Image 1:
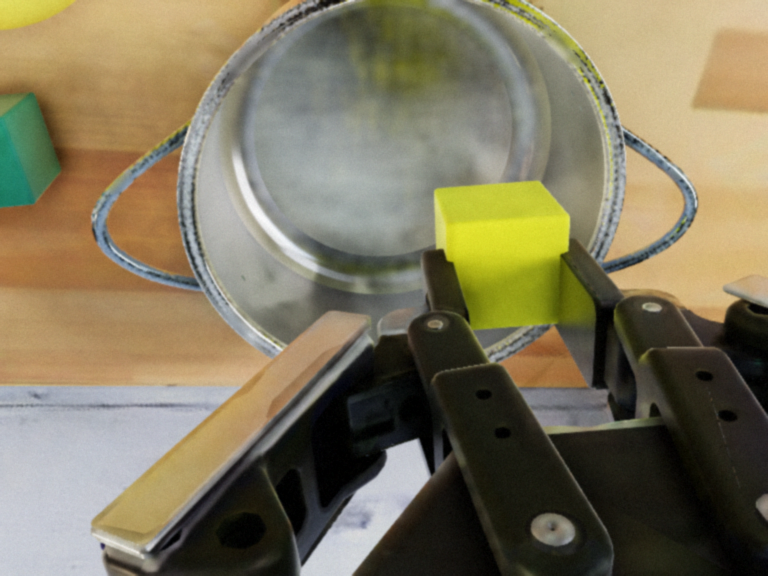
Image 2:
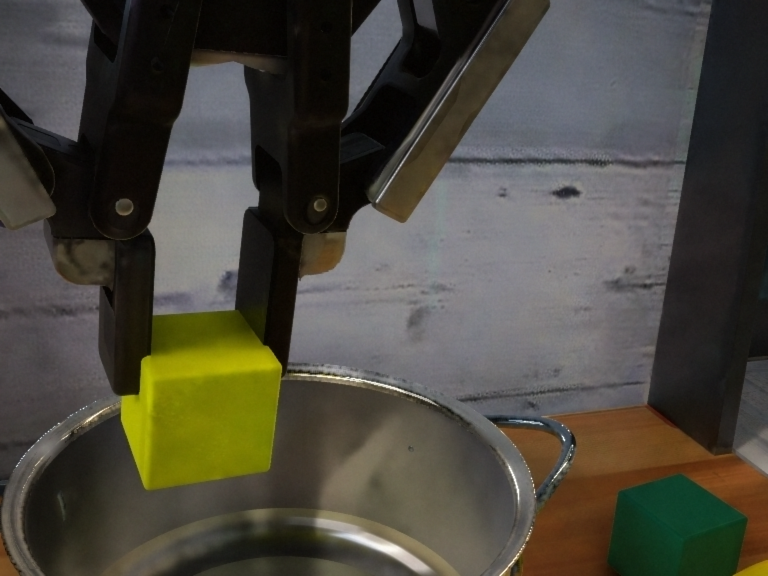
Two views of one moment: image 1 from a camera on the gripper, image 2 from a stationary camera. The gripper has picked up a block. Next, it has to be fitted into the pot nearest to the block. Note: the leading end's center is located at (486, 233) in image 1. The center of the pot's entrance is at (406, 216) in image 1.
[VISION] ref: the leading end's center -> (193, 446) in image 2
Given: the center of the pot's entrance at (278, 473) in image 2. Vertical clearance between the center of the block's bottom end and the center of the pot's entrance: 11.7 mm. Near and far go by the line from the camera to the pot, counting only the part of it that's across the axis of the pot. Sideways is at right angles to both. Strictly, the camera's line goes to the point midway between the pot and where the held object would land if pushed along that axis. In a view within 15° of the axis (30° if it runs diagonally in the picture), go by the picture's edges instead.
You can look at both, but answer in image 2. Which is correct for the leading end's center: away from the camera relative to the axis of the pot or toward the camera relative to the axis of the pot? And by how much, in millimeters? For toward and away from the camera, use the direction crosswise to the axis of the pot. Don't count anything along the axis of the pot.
4 mm toward
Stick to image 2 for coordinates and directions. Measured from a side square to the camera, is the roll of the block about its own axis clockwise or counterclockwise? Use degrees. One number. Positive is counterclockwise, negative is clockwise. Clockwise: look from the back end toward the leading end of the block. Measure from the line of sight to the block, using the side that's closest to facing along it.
17.2
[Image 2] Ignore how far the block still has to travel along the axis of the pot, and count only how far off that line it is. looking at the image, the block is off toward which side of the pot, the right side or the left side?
the left side
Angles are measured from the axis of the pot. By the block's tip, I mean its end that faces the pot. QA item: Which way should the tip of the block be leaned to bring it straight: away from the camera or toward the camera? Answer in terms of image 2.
The tip should be leaned 5.5° toward the camera.
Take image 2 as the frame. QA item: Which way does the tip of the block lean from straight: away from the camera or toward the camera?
The tip leans 5.5° away from the camera.
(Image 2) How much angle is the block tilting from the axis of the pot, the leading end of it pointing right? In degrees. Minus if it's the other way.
-5.4
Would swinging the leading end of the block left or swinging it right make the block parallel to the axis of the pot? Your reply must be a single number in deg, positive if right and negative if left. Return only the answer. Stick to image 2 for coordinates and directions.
5.4
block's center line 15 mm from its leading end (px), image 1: (496, 253)
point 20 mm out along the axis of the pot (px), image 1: (416, 249)
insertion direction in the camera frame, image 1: [-0.10, -0.53, 0.84]
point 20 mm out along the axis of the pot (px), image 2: (279, 403)
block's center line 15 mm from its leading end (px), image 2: (197, 393)
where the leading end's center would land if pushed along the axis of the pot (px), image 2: (194, 487)
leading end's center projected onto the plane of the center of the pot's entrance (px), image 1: (477, 215)
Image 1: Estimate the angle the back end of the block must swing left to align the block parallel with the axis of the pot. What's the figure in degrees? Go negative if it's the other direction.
-1.1
